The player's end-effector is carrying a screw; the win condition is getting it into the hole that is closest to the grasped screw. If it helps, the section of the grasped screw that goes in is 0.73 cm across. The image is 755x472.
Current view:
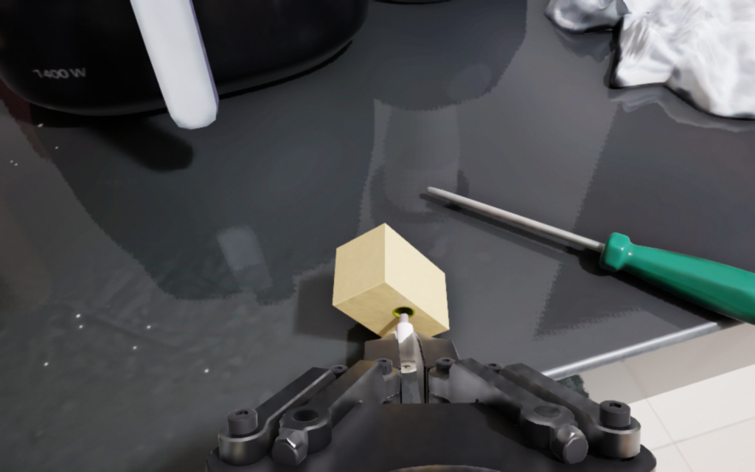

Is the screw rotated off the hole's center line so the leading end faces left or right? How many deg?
left, 1 degree

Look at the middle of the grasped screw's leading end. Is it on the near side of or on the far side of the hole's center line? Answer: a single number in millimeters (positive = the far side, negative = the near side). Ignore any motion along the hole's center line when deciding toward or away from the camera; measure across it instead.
1

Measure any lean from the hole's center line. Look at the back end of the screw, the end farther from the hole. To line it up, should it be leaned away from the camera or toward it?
Toward it

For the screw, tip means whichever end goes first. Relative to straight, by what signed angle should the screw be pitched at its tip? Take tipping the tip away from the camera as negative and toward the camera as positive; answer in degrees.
-5°
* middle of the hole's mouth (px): [403, 312]
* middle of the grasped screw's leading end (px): [403, 314]
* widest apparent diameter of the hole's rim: 19 px
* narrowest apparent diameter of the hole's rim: 11 px
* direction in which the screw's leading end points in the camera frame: [-0.01, -0.81, 0.58]
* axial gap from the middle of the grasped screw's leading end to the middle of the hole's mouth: 1 mm
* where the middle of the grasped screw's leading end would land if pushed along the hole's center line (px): [403, 313]
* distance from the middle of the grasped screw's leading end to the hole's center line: 1 mm
